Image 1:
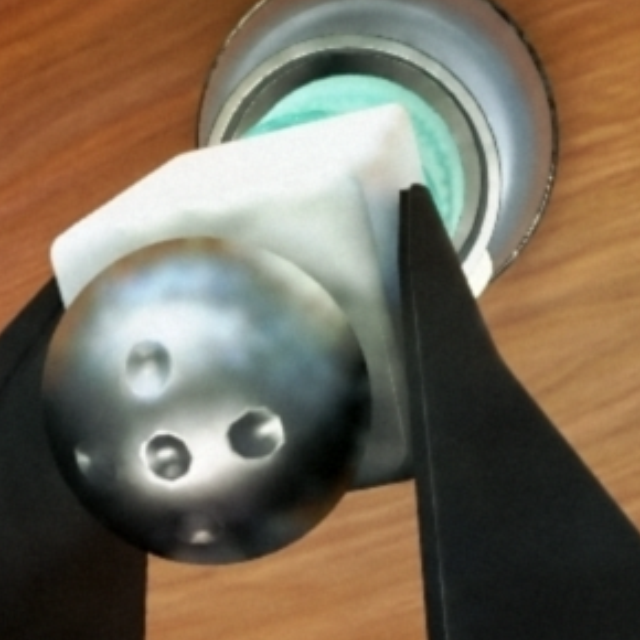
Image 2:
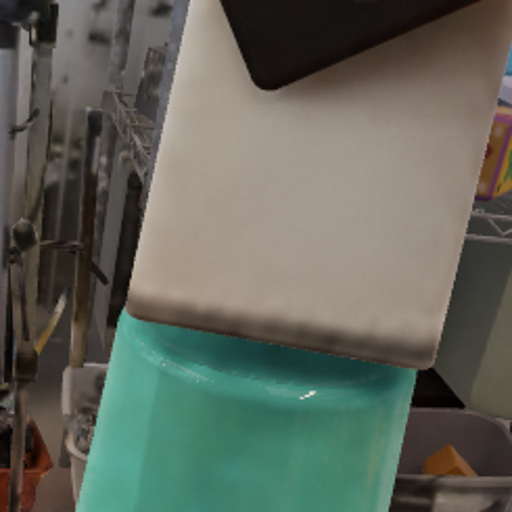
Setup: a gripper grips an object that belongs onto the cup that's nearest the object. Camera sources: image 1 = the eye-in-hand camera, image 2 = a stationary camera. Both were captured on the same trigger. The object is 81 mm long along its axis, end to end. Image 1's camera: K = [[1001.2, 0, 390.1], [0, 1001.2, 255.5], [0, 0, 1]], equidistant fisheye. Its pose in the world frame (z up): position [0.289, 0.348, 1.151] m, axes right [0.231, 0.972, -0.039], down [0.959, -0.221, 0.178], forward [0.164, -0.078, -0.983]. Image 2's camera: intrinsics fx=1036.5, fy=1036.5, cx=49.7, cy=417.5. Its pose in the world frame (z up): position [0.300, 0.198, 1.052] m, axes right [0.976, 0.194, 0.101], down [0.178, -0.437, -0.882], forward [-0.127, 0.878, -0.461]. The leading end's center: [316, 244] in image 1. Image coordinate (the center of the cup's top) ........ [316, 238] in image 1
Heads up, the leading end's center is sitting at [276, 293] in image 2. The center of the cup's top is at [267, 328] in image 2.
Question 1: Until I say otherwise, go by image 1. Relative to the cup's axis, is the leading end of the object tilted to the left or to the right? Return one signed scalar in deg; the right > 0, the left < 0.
0.9

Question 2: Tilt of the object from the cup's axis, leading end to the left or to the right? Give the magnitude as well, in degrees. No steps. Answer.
0.9 degrees right

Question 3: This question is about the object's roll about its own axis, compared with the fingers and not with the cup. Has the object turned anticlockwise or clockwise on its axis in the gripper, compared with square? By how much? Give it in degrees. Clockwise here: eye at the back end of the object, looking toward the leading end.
6.6 degrees anticlockwise

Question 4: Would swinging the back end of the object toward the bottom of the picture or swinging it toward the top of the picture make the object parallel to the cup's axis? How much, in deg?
0.8 degrees up
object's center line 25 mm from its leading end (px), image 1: [289, 281]
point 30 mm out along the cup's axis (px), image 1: [289, 278]
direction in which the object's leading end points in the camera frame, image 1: [0.05, -0.19, 0.98]
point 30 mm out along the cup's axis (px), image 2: [319, 88]
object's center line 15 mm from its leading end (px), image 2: [303, 177]
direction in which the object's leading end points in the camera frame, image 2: [-0.11, 0.87, 0.48]
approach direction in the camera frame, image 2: [-0.10, 0.88, 0.46]
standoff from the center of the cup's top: 4.7 mm
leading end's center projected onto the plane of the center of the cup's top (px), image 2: [269, 327]
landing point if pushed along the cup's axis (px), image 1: [319, 239]

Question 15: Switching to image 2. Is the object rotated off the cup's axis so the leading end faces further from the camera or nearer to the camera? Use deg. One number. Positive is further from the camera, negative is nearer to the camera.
1.0
